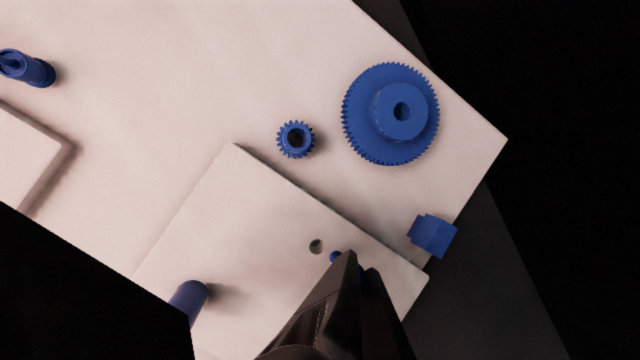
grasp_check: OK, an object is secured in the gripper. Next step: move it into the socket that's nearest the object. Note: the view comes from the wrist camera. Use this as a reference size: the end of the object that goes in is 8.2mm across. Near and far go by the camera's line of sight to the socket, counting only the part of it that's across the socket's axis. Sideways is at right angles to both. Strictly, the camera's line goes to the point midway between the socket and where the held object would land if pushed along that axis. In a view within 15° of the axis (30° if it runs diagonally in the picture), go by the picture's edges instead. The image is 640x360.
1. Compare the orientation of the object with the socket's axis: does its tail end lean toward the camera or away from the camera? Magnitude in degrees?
Unclear from this view: probably between 28.0° toward and 16.0° away. I'd look again from closer, or from another side.

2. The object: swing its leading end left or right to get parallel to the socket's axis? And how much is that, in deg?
Unclear from this view: probably between 30.0° left and 14.0° right. A closer look or another angle would help.

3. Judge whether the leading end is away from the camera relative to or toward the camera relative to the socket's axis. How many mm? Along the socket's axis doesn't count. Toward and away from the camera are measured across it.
Away, 10.5 mm

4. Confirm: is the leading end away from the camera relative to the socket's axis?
Yes

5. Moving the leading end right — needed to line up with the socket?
No

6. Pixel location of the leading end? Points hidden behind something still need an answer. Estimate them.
[335, 257]

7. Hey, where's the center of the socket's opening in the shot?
[317, 246]

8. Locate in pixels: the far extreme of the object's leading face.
[338, 262]

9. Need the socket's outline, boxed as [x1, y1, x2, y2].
[309, 239, 324, 254]

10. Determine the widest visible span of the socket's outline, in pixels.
16 px

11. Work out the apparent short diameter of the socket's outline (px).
15 px

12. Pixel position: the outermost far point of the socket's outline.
[320, 253]

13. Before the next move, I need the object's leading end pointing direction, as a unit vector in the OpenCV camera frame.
[-0.23, -0.04, 0.97]

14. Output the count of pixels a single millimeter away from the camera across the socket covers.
1.6

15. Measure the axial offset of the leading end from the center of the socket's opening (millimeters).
1.5 mm

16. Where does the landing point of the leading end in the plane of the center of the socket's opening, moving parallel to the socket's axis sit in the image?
[335, 256]

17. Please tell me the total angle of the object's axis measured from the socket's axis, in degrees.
4.5°
